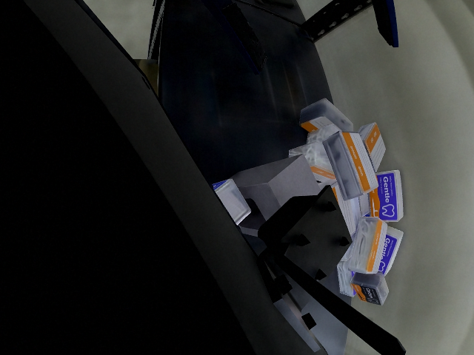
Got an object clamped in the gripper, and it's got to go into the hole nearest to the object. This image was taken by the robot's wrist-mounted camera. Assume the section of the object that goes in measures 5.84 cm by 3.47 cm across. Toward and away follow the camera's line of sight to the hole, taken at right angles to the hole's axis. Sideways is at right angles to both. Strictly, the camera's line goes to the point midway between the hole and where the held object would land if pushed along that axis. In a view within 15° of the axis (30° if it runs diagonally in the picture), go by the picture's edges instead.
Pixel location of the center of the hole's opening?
(245, 214)

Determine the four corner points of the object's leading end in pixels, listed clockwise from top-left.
(206, 185), (233, 177), (252, 209), (222, 211)

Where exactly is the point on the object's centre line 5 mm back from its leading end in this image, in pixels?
(223, 199)

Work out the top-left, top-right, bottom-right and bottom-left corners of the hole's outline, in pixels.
(222, 199), (252, 198), (272, 232), (239, 226)

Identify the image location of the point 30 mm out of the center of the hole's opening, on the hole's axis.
(222, 233)

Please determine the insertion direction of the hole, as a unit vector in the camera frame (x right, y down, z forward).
[0.73, -0.51, 0.46]

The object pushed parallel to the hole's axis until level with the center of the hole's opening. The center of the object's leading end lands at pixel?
(231, 193)

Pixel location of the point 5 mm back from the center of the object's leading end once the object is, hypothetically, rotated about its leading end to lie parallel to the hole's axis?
(223, 199)

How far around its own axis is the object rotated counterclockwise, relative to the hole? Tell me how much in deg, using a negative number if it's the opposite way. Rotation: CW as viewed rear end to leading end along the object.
-0.1

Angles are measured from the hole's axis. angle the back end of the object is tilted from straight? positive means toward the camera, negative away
+5.0°

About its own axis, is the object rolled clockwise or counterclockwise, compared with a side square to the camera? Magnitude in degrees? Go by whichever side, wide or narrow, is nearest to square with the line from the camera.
14.4 degrees clockwise

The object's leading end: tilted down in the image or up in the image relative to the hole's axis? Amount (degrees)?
2.5 degrees up
